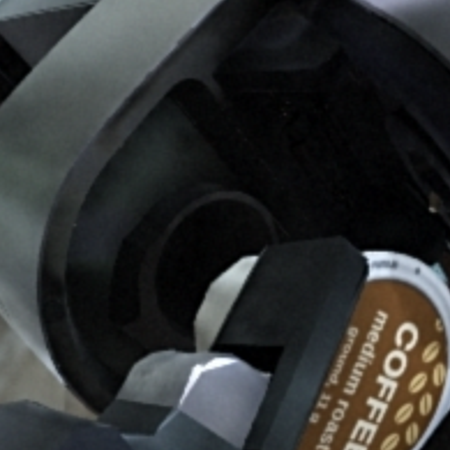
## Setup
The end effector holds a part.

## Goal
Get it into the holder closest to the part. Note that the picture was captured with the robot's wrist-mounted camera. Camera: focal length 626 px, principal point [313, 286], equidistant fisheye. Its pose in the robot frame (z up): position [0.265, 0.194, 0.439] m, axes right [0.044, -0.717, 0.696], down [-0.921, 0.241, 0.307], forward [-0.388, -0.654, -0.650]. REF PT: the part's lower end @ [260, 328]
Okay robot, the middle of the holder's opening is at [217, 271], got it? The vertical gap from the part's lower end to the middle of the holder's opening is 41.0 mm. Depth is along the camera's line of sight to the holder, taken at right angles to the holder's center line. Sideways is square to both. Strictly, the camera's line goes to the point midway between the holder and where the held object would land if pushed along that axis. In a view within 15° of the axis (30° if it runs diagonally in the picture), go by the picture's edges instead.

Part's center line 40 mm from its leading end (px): [356, 380]
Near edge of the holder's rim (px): [164, 242]
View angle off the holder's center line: 41 deg
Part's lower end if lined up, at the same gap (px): [309, 316]
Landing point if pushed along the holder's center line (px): [171, 278]
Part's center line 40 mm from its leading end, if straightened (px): [385, 395]
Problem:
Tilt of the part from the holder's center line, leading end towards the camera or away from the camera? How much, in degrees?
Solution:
Away, 15 deg
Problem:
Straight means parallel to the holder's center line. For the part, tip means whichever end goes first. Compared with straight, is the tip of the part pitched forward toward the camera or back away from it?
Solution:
The tip is pitched back away from the camera.
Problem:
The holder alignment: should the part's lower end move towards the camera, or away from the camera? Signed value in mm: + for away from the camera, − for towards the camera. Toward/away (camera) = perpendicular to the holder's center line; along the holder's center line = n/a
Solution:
14.6
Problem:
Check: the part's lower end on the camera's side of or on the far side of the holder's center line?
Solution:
Camera's side
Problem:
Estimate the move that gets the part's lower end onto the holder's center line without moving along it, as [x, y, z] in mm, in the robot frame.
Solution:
[-1.9, -16.7, 0.0]
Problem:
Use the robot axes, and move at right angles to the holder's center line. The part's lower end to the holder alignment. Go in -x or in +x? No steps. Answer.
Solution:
-x
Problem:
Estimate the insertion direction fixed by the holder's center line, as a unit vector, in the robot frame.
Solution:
[0.00, 0.00, -1.00]
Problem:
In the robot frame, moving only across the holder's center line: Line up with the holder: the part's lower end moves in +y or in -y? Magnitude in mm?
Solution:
-y, 16.7 mm
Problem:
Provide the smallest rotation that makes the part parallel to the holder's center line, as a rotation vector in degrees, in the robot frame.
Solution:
[12, -9, 0]
